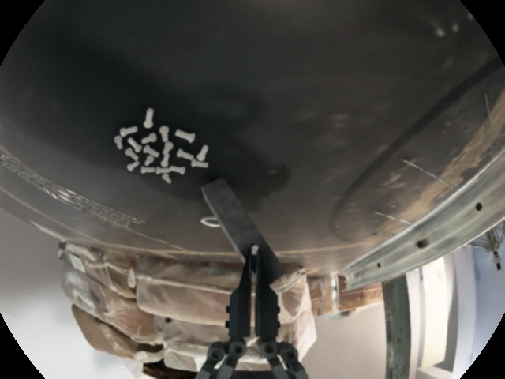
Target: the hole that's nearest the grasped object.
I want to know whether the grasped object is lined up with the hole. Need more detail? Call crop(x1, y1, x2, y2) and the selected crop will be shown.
crop(210, 200, 310, 300)
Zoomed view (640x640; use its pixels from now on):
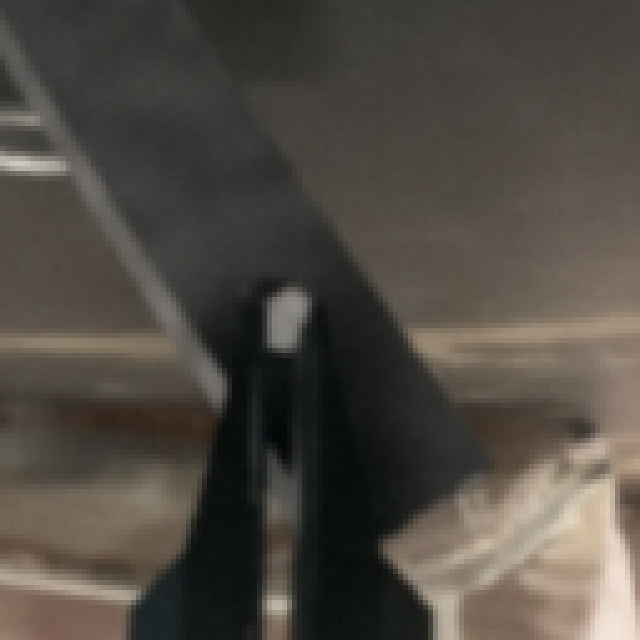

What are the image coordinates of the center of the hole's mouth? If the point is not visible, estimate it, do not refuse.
(272, 308)

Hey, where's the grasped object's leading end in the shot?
(280, 325)

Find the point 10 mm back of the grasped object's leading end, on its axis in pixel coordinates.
(290, 310)

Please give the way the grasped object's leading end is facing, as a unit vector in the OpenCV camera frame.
[-0.09, 0.46, 0.88]

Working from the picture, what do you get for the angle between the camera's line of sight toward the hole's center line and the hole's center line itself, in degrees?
12°

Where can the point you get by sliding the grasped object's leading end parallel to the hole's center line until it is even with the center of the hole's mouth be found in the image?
(276, 331)

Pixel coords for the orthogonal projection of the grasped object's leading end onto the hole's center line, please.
(275, 302)

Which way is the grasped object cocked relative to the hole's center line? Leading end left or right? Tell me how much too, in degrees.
Right, 1°

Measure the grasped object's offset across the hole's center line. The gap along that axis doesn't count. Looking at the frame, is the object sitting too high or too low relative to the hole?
Too low

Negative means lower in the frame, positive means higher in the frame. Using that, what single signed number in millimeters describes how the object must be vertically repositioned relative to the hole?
+3 mm
